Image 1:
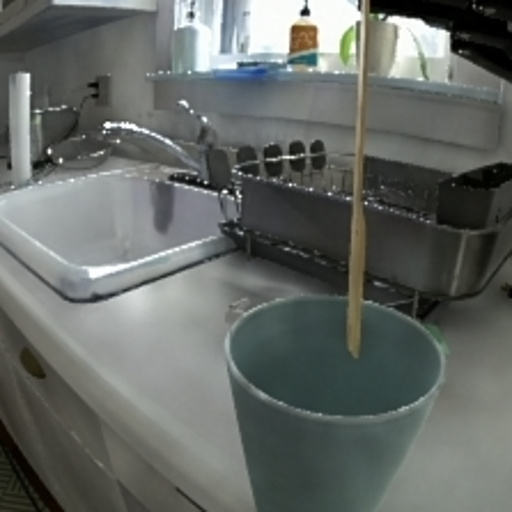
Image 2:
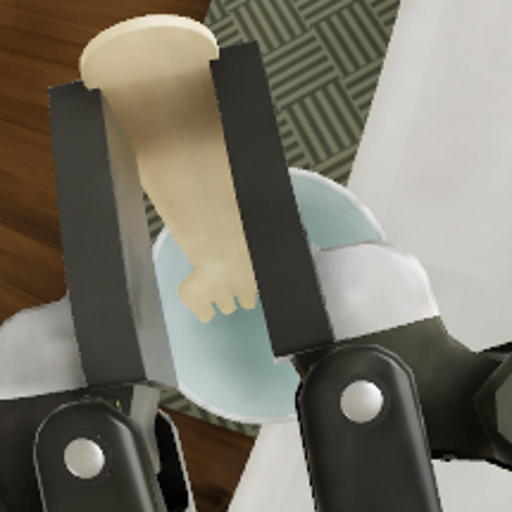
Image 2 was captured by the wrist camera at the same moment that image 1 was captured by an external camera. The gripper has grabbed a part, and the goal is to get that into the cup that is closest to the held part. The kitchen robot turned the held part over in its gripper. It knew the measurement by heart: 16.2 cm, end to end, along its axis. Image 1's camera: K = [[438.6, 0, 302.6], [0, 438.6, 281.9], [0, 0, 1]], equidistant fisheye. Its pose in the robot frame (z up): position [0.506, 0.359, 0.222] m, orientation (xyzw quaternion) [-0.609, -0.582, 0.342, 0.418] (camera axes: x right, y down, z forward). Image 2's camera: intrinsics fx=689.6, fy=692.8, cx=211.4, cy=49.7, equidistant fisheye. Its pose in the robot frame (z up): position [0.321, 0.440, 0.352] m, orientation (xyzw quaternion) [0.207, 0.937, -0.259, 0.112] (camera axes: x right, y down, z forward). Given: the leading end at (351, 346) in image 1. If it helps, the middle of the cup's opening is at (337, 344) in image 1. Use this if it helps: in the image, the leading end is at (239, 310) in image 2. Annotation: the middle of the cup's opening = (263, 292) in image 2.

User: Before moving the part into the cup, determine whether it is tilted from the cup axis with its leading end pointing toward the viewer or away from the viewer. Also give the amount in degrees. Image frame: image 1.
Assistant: toward, 12.8°

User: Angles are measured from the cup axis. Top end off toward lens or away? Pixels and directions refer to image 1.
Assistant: away

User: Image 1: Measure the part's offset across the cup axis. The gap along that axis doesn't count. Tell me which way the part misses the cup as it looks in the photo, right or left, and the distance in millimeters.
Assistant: Right, 6 millimeters

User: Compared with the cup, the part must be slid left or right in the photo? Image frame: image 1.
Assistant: Left

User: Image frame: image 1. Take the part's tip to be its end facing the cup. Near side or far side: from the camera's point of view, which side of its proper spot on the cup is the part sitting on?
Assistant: Near side

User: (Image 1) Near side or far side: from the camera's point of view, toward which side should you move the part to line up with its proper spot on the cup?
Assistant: Far side
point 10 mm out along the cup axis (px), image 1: (340, 322)
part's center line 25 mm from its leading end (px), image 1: (356, 280)
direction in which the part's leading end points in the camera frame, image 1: [-0.04, 0.98, 0.20]
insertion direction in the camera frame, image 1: [-0.07, 0.91, 0.42]
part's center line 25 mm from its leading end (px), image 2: (233, 294)
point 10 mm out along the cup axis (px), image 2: (255, 288)
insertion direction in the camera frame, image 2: [0.32, 0.44, 0.84]
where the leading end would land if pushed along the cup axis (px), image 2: (243, 312)
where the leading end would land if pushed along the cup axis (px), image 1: (350, 356)
